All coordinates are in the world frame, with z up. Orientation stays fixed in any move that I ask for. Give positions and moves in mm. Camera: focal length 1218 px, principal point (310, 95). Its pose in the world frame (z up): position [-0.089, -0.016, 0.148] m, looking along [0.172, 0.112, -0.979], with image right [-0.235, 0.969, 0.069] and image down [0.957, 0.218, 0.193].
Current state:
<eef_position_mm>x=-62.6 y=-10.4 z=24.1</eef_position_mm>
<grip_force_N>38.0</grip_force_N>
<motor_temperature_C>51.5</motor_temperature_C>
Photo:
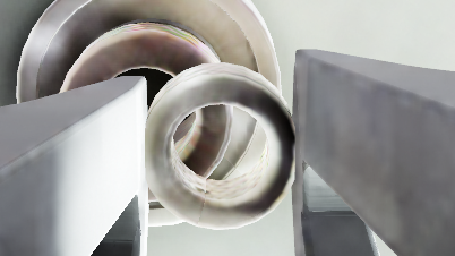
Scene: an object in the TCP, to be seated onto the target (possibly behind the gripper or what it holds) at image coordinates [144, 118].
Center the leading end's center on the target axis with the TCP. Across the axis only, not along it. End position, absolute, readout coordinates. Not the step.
x=-62.1 y=-18.5 z=24.1
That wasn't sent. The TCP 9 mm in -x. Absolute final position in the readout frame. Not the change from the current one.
x=-71.6 y=-10.4 z=24.1
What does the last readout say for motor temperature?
51.5 C
